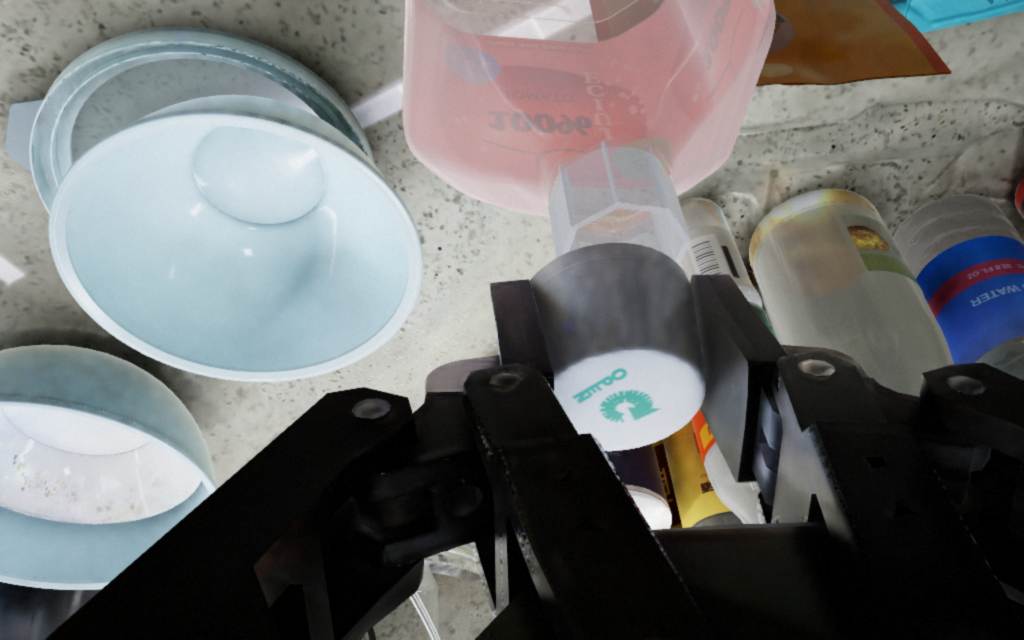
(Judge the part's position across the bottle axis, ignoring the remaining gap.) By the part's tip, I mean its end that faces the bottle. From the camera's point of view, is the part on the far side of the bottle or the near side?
The near side

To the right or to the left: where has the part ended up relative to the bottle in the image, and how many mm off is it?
To the left, 5.9 mm

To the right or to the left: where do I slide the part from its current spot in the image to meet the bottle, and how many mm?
To the right, 5.9 mm

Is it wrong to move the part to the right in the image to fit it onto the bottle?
No
